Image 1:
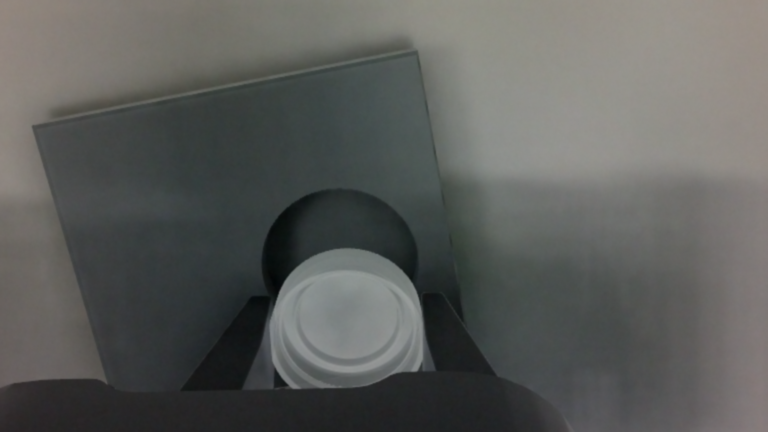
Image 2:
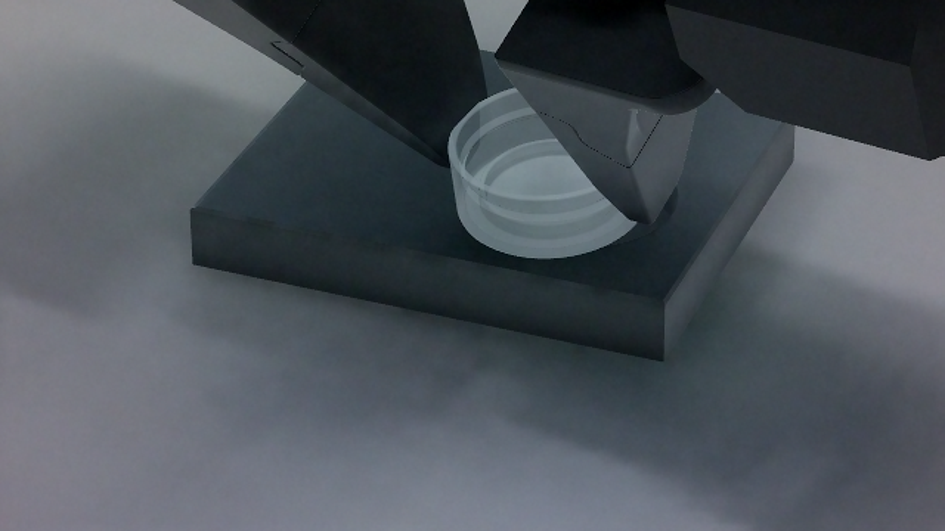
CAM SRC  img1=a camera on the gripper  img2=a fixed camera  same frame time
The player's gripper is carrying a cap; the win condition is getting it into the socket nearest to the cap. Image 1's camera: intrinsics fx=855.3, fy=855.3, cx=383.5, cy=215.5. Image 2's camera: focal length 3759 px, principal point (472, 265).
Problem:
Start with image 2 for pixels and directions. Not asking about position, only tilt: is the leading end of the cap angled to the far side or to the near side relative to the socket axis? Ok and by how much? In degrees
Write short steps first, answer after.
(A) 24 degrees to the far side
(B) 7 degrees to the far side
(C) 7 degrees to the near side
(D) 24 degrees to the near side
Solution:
If it were straight, the cap would be seen about 60° from end-on
It's seen about 53° from end-on
Its back end leans 60 - 53 = 7° to the near side, so its leading end points to the far side
Answer: B
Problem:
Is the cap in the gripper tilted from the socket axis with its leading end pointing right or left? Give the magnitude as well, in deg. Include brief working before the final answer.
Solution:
Leading end at (553, 201)
10 mm back along its center line: (548, 149)
If it were straight, that would be at (553, 144)
The difference has a component of 5.1 px left
At about 6.64 px/mm, that's 5.1 / 6.64 = 0.8 mm
Its back end leans asin(0.8 / 10) = 5° that way, so its leading end points right
Answer: right, 5 degrees
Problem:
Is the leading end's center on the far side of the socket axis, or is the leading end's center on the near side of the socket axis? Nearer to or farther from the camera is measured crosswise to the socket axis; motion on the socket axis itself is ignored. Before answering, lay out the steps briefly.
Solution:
Image 2: leading end at (553, 201), socket at (573, 194)
Image 1: leading end at (348, 312), socket at (340, 265)
Let g be the gap along the axis, d the offset away from image 2's camera, and s the offset to the right in image 2
s ≈ -3.2 mm
In image 2 it looks -1.2 mm out along the axis: 0.86 g + 0.51 d = -1.2
In image 1 it looks 9.4 mm out along the axis: 0.3 g - 0.75 d - 0.59 s = 9.4
Solving: g = 3.7 mm, d = -8.5 mm
Answer: near side
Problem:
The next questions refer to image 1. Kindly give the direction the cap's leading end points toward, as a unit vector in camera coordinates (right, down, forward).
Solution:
[-0.01, -0.37, 0.93]
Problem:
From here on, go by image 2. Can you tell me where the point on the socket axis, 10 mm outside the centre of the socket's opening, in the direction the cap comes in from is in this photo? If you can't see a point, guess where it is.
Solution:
(574, 138)
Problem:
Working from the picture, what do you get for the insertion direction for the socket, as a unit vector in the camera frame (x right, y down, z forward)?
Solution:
[0.01, 0.85, 0.52]
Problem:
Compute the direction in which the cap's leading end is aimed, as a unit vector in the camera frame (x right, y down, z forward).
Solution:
[0.08, 0.79, 0.61]
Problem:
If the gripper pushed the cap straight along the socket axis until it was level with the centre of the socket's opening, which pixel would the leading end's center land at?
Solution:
(553, 222)
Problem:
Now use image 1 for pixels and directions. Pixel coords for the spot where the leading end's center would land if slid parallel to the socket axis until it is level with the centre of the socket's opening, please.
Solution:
(349, 306)
